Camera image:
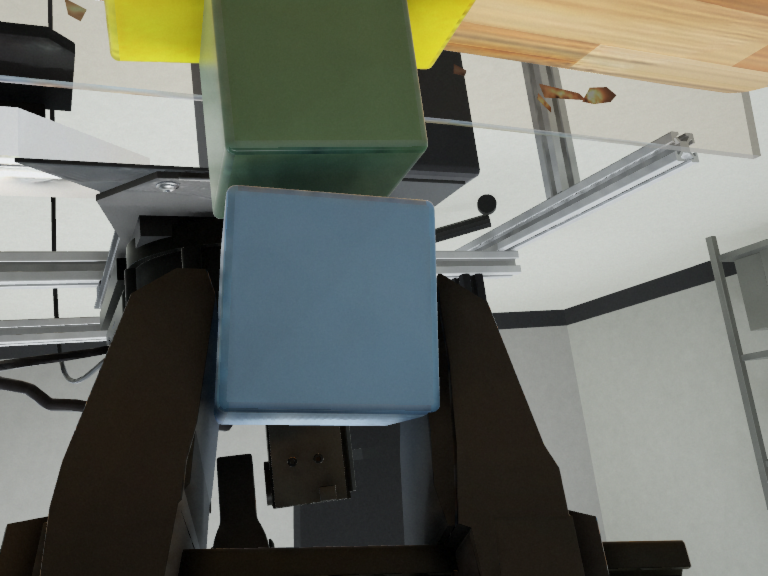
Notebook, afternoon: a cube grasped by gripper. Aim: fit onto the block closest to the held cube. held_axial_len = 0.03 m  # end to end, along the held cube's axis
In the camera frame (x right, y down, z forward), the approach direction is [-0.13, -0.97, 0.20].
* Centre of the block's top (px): (313, 188)
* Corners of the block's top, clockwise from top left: (225, 150), (433, 148), (378, 215), (212, 221)
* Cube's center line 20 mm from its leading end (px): (317, 351)
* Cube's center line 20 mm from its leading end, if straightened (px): (334, 351)
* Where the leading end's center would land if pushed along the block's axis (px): (315, 187)
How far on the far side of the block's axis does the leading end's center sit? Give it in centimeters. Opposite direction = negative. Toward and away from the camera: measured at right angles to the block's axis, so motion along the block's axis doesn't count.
-0.01
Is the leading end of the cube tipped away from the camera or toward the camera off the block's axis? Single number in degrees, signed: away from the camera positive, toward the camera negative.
1
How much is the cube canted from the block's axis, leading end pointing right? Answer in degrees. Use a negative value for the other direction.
7
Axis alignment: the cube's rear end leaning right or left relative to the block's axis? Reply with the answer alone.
Left
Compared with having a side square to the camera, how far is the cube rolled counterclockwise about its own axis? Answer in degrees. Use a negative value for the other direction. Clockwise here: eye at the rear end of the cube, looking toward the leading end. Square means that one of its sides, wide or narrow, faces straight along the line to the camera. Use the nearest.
-8
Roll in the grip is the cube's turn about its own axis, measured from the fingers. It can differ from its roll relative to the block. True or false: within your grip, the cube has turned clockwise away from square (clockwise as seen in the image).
True
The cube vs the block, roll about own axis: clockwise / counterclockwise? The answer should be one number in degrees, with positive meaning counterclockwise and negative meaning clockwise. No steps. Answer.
3
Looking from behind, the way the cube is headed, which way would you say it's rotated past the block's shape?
Counterclockwise.
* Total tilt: 7 degrees
